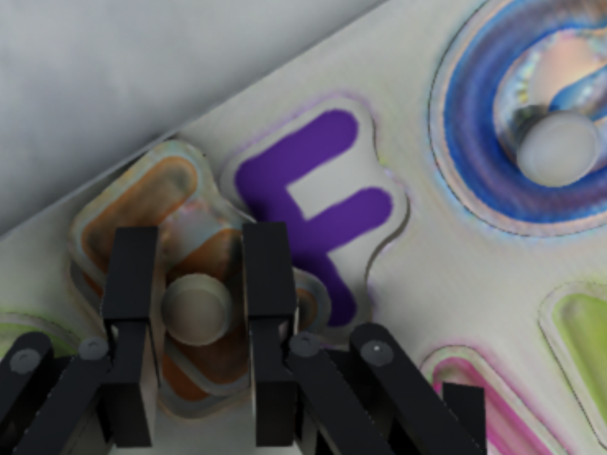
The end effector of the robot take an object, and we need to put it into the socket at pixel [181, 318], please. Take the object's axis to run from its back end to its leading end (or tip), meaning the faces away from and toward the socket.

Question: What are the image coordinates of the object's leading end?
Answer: (200, 270)
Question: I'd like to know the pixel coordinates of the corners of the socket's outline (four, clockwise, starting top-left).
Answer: (51, 269), (178, 185), (307, 365), (184, 431)
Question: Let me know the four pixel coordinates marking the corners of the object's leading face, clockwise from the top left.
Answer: (55, 234), (176, 120), (343, 306), (221, 402)
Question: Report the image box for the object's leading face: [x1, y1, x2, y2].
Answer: [55, 120, 343, 402]
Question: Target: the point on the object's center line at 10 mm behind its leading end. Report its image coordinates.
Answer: (198, 287)
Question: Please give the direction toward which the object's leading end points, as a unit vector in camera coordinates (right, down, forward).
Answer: [0.06, -0.32, 0.95]
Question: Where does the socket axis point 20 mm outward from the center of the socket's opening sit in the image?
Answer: (173, 371)
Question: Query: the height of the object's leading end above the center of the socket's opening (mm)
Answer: 7.2
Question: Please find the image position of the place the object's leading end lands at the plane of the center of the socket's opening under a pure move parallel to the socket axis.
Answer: (202, 255)
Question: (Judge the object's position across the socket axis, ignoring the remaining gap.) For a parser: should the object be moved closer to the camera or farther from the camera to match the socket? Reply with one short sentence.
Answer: It should be moved farther from the camera.
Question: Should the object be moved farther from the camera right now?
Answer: Yes
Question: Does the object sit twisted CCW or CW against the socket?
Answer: It sits twisted 8° CCW.
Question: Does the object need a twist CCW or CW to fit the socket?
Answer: It needs an 8° twist CW.
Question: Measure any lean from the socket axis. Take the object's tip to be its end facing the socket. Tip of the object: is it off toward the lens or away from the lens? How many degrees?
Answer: Away from the lens, 7°
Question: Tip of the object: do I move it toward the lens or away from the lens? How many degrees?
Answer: Toward the lens, 7°
